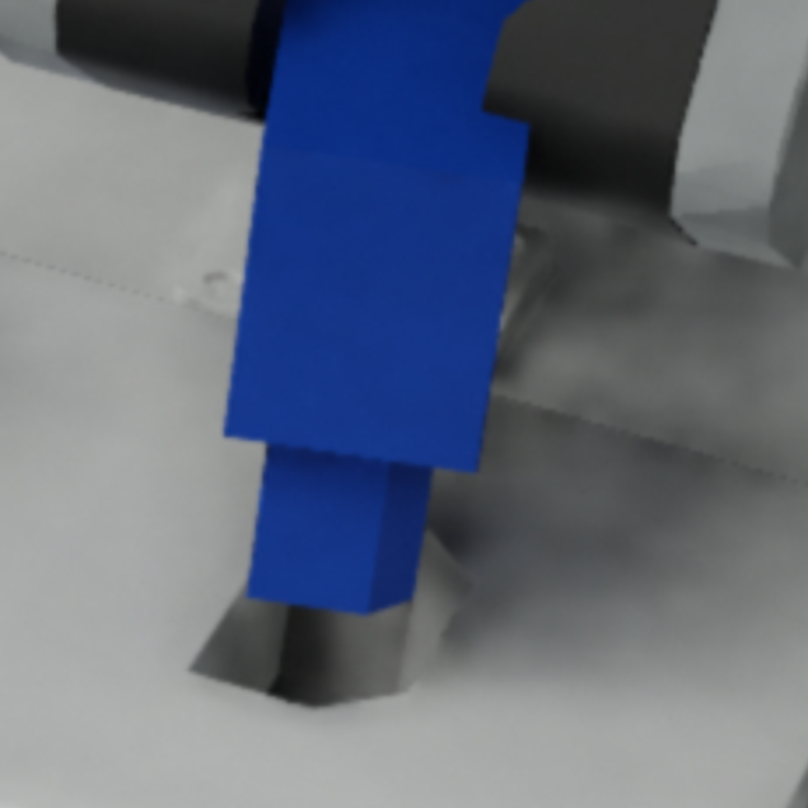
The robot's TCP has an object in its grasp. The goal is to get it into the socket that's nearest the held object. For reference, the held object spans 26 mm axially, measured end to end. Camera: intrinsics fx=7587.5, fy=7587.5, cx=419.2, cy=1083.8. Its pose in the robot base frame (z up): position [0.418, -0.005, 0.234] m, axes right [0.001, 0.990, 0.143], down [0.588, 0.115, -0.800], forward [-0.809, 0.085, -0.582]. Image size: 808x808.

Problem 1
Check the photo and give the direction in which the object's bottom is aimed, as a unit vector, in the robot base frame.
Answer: [-0.02, 0.02, -1.00]

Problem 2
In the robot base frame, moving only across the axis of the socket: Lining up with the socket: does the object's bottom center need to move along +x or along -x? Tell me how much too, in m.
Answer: -x, 0.001 m

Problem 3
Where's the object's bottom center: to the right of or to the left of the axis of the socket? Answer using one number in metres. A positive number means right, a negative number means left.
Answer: 0.000

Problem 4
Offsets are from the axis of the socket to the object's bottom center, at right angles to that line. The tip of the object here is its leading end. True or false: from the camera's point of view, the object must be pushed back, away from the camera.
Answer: True

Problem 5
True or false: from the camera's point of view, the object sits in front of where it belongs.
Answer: True

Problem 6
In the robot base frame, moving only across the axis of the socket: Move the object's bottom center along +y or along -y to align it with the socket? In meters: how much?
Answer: +y, 0.001 m

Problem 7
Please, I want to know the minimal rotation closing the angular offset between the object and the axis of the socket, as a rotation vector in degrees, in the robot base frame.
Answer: [-1, -1, 0]
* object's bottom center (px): (341, 518)
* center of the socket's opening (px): (337, 602)
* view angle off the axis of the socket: 58 degrees
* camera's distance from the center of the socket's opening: 37.8 cm
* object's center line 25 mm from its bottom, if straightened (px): (414, 71)
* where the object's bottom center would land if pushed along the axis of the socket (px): (325, 616)
